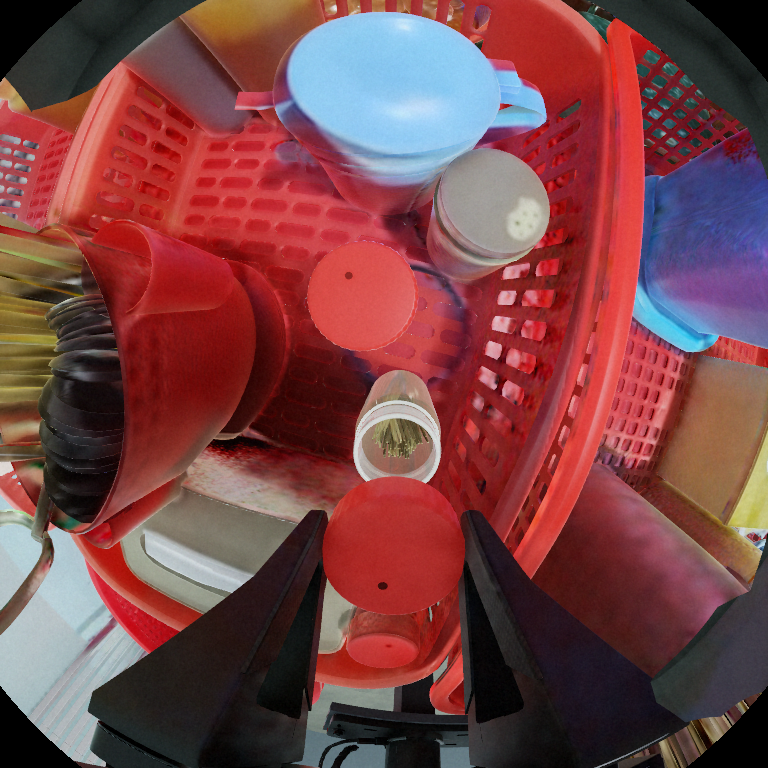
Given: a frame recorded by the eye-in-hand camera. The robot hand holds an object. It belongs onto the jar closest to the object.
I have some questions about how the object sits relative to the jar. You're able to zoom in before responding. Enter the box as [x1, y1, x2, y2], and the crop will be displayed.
[240, 330, 530, 620]
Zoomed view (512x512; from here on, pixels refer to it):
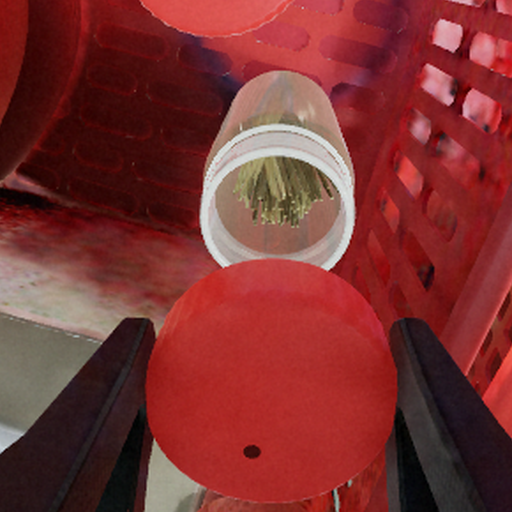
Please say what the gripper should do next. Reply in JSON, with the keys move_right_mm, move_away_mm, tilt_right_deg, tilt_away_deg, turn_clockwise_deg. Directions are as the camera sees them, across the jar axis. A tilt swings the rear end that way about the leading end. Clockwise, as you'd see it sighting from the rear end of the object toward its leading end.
{"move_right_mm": -0.4, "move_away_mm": -15.7, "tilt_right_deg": -1, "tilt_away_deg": 9, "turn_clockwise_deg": 0}
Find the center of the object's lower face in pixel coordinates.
(271, 365)
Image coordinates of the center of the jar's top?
(276, 222)
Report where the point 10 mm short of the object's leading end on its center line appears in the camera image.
(271, 391)
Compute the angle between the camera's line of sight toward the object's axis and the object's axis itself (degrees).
28
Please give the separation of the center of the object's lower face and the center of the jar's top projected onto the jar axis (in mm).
32
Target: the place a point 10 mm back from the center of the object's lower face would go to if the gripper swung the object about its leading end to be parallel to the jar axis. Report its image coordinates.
(270, 399)
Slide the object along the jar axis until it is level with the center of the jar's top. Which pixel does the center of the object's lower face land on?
(275, 283)
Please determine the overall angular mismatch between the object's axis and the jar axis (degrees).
9
